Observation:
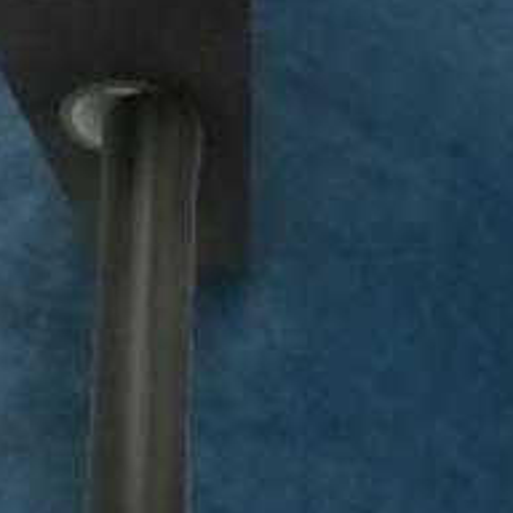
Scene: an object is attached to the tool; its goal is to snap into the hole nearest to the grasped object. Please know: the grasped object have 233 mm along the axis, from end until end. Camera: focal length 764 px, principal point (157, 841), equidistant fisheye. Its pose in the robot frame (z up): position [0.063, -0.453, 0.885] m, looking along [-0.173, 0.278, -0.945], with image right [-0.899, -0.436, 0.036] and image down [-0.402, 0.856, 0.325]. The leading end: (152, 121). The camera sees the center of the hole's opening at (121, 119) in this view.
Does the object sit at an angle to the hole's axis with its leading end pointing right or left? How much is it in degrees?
right, 1 degree

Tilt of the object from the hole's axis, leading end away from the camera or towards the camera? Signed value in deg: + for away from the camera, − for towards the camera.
+6

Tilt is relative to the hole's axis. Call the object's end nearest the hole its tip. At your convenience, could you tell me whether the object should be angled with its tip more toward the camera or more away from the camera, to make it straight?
Toward

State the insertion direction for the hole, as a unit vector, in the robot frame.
[0.43, -0.90, 0.00]

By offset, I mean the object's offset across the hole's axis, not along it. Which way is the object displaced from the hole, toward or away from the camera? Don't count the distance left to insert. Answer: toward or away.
toward

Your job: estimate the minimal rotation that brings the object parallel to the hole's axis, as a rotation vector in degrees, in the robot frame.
[-5, -3, 1]

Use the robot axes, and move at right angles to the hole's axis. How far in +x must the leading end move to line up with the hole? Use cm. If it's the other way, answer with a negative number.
+0.56

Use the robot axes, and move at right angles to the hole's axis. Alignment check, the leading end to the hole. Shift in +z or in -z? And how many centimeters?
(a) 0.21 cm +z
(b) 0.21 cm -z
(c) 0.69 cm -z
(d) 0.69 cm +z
c

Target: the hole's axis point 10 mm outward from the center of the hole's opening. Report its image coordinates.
(120, 154)

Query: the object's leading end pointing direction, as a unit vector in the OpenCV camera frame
[0.03, -0.97, -0.23]

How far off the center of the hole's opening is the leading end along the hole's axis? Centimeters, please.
0.54 cm

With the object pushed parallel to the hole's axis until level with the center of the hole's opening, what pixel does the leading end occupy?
(152, 102)

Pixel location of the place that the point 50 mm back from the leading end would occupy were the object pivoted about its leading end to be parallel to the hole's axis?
(150, 330)
